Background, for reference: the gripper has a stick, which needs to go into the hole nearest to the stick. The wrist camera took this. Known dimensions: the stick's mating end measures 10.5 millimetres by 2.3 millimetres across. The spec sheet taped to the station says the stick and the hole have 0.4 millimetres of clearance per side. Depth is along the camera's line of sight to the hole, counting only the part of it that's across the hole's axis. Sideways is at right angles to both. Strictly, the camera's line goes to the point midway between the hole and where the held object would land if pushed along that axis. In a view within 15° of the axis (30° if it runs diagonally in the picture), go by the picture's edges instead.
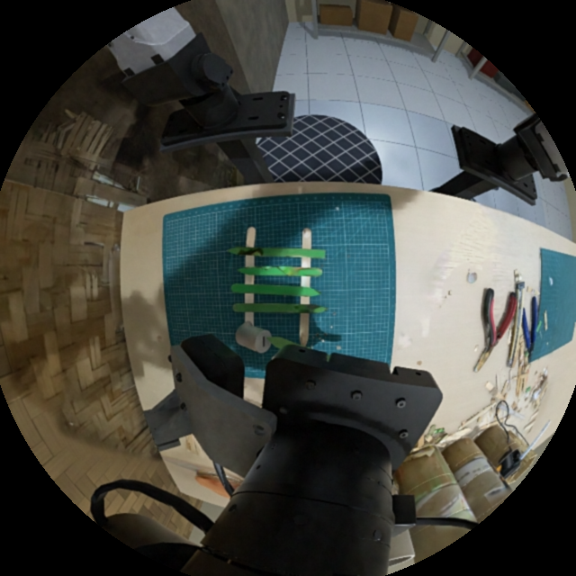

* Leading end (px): [266, 337]
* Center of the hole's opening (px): [263, 341]
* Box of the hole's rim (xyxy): [262, 336, 264, 347]
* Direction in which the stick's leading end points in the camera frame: [-0.84, -0.20, 0.50]
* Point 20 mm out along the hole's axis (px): [278, 346]
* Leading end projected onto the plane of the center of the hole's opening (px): [265, 337]
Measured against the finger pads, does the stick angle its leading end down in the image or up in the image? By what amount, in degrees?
0°
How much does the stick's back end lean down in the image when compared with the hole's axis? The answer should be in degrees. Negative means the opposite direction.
4
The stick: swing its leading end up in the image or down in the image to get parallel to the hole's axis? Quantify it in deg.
Down, 4°
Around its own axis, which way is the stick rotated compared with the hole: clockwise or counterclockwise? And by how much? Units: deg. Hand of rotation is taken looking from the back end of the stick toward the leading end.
Can't tell exactly from this view: somewhere between 34° clockwise and 0°. A closer look or another angle would help.
